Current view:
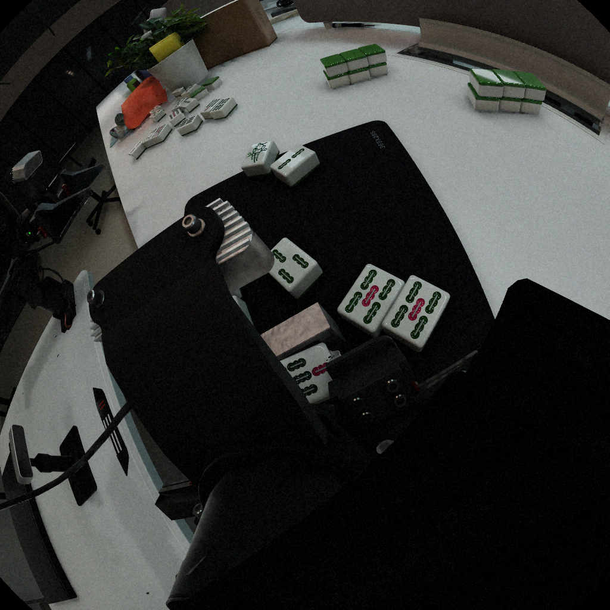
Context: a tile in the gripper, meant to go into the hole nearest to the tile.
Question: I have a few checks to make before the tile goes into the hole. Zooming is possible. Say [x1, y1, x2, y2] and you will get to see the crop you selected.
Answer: [230, 290, 360, 420]
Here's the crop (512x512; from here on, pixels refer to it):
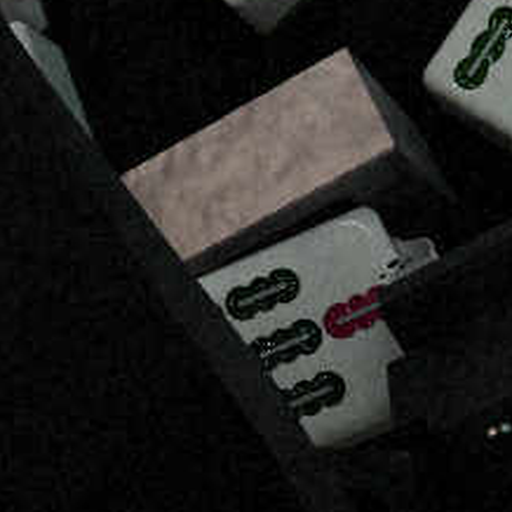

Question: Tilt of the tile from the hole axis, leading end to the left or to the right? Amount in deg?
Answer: right, 0.1°

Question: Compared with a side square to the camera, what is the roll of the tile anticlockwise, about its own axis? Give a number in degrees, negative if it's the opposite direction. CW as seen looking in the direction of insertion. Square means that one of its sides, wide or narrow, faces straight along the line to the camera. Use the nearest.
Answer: +3.5

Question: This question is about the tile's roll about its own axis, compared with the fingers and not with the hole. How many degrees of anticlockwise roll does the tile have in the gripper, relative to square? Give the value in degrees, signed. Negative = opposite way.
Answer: -12.5

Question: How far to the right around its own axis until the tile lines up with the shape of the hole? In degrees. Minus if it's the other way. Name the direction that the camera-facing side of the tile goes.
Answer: -13.1

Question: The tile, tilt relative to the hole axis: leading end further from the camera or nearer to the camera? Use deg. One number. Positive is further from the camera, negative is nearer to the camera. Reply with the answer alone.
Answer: -1.0

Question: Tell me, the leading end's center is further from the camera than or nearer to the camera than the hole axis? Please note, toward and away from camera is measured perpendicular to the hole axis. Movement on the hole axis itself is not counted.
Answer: nearer

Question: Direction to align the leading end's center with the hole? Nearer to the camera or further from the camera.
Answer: further

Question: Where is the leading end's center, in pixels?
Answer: [256, 270]

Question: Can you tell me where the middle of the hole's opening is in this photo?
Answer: [252, 270]

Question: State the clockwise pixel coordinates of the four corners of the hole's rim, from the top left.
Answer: [113, 318], [345, 194], [385, 222], [174, 333]

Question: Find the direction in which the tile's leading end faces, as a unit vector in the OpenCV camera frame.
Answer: [-0.38, -0.81, 0.44]

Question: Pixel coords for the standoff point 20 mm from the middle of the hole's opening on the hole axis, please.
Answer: [296, 373]

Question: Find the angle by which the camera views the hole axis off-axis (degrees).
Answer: 72.3°

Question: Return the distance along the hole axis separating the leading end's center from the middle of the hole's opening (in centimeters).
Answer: 0.19 cm

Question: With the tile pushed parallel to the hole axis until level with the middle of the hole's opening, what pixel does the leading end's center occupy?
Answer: [252, 260]

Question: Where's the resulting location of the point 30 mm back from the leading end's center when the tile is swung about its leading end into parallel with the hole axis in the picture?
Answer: [326, 431]
